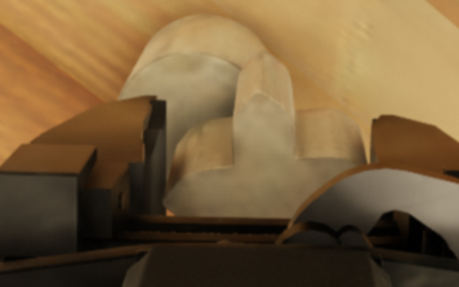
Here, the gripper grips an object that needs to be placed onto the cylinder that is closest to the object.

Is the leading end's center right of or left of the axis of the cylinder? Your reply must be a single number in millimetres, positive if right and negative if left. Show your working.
Leading end at x=268, y=138, cylinder at x=192, y=127
Gap along the axis ≈ 2.2 mm
Pushed straight on, it lands at x=268, y=134
Its miss has a component of 76.0 px right
Scale that way ≈ 5.49 px/mm
Offset = 76.0 / 5.49 = 13.8 mm
=> +13.8

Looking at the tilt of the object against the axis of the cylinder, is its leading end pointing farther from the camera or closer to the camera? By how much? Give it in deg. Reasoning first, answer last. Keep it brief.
Leading end at x=268, y=138
20 mm back along its center line: x=267, y=180
If it were straight, that would be at x=264, y=179
The difference has a component of 0.6 px farther from the camera
At about 5.75 px/mm, that's 0.6 / 5.75 = 0.1 mm
Its tail end leans asin(0.1 / 20) = 0° that way
=> 0°
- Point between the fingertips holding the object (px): x=267, y=163
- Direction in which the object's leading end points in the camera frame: [-0.04, -0.28, 0.96]
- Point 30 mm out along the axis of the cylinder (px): x=173, y=191
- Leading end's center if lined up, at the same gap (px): x=191, y=131
